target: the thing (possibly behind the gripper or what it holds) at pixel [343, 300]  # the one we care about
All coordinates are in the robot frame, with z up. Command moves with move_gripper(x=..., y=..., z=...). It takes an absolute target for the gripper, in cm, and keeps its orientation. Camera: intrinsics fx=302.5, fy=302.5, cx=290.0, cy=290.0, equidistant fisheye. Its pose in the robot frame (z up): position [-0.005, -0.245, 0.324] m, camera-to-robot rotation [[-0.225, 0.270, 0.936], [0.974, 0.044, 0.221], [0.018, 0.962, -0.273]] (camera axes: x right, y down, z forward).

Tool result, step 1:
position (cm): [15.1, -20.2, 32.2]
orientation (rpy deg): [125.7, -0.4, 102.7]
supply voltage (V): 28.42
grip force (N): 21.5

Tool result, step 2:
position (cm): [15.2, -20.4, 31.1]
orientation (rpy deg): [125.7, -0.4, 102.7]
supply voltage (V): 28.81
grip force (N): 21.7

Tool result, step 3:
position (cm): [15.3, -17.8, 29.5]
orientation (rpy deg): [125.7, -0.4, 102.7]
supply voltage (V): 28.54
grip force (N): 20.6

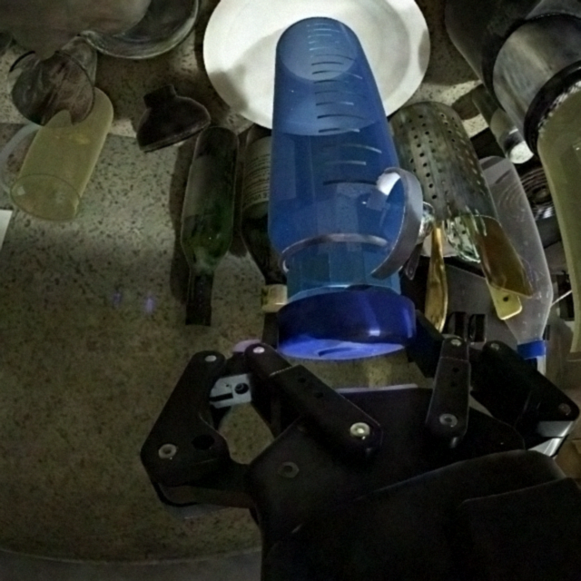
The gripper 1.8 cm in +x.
move_gripper(x=17.1, y=-17.8, z=29.5)

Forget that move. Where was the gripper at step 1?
[15.1, -20.2, 32.2]
